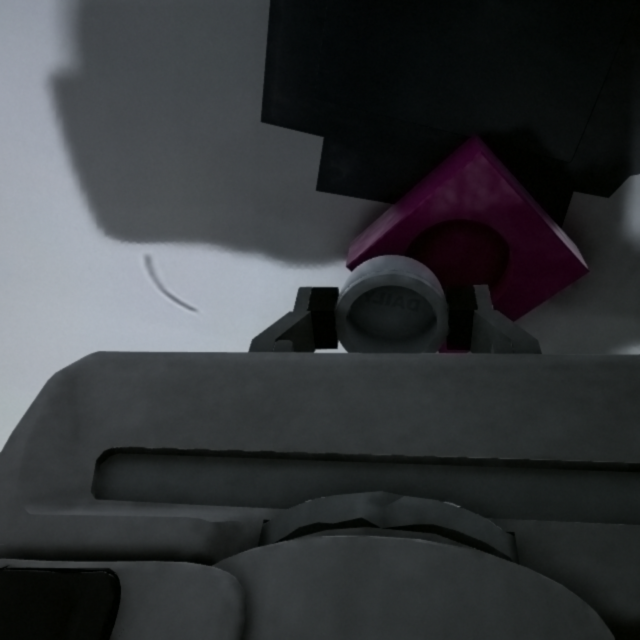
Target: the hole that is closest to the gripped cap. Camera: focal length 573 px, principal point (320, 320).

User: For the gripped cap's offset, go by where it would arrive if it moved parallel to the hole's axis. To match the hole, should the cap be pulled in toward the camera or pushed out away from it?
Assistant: Pulled in

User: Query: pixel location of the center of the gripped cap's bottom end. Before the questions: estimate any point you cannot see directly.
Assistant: (391, 298)

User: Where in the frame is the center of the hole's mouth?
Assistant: (456, 270)

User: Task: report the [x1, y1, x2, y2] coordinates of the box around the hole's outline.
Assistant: [401, 219, 513, 316]

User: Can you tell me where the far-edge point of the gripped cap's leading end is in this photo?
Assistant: (394, 338)

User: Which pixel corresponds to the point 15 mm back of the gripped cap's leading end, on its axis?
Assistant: (391, 319)

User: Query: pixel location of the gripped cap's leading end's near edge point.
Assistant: (388, 253)

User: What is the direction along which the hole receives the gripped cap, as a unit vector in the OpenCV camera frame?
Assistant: [0.13, -0.55, 0.83]

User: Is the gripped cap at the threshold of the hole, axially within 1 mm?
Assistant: no

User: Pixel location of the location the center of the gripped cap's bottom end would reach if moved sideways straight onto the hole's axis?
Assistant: (458, 289)
